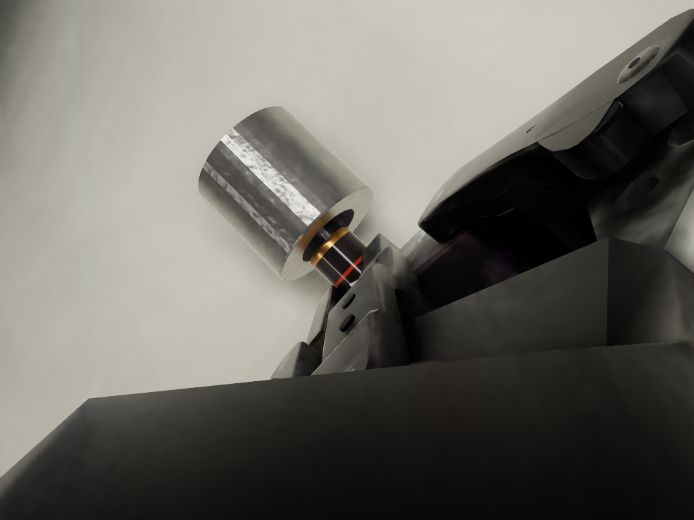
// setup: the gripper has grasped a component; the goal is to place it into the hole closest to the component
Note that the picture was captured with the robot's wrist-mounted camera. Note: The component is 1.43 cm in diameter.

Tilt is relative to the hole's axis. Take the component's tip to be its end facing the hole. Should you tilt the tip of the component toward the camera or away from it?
away

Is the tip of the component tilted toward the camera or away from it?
toward
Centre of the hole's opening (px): [328, 235]
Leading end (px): [326, 243]
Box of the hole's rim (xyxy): [302, 209, 354, 261]
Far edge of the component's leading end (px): [329, 245]
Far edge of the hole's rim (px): [335, 242]
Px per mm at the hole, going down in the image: 3.6
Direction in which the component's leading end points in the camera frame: [-0.71, -0.69, 0.10]
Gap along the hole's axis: 0.002 m
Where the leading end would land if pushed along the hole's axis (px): [322, 239]
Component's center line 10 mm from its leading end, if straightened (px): [352, 268]
